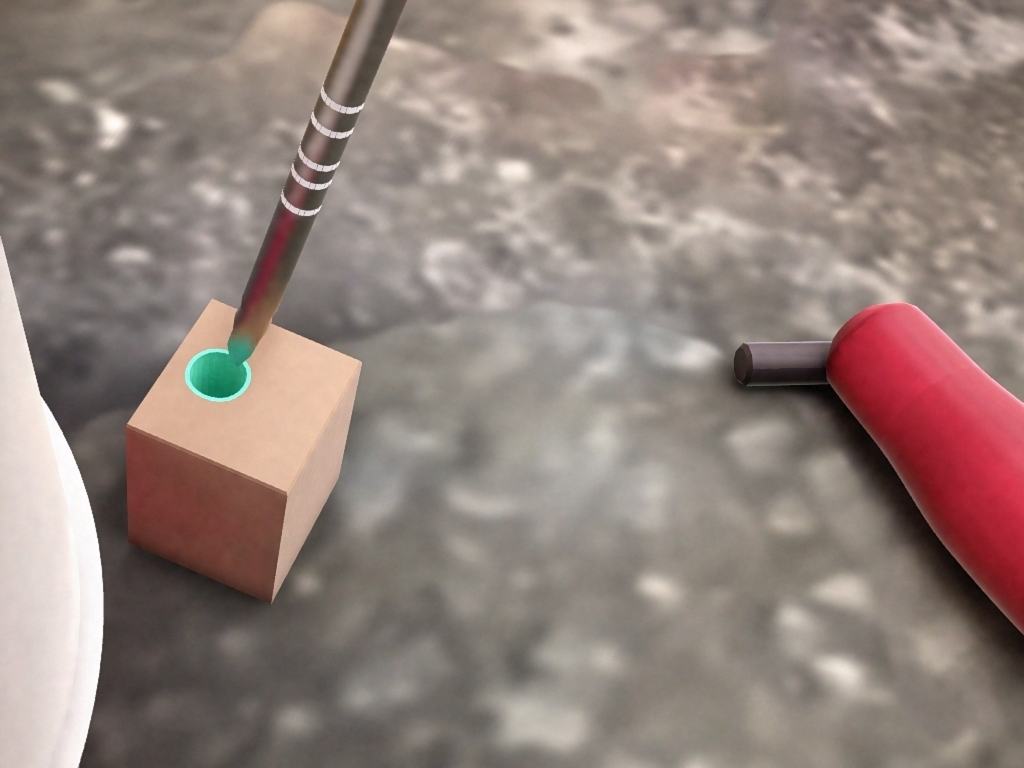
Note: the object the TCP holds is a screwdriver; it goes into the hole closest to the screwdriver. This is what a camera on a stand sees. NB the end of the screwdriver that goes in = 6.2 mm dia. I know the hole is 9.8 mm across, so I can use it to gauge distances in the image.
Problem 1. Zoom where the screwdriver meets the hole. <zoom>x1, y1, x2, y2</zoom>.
<zoom>150, 260, 320, 430</zoom>
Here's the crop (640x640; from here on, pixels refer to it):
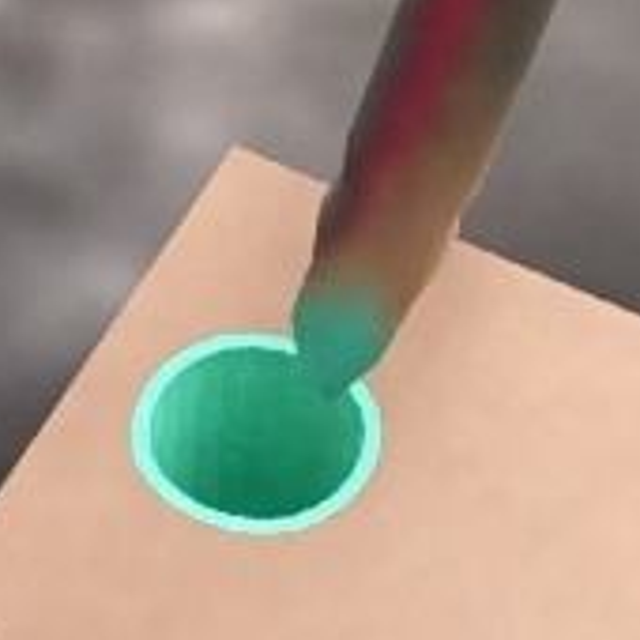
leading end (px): (321, 392)
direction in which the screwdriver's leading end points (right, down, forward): [-0.38, 0.56, 0.74]
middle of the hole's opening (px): (257, 432)

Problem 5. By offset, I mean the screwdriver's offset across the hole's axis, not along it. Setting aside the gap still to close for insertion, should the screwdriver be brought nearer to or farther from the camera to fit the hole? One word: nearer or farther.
nearer

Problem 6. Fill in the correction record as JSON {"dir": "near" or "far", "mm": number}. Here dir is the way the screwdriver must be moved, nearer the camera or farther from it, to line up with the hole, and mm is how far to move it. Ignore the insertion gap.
{"dir": "near", "mm": 2.1}
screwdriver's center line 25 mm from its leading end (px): (452, 63)
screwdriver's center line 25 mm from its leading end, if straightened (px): (348, 49)

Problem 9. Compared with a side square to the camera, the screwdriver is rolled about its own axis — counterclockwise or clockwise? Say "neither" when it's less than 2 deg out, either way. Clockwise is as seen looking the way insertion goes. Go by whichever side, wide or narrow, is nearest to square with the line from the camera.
clockwise
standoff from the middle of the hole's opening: 0.6 mm

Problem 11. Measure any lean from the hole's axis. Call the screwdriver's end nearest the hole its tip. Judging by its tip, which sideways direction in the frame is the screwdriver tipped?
Left

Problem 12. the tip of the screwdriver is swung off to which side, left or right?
left
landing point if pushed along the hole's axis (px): (320, 400)
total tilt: 10 deg
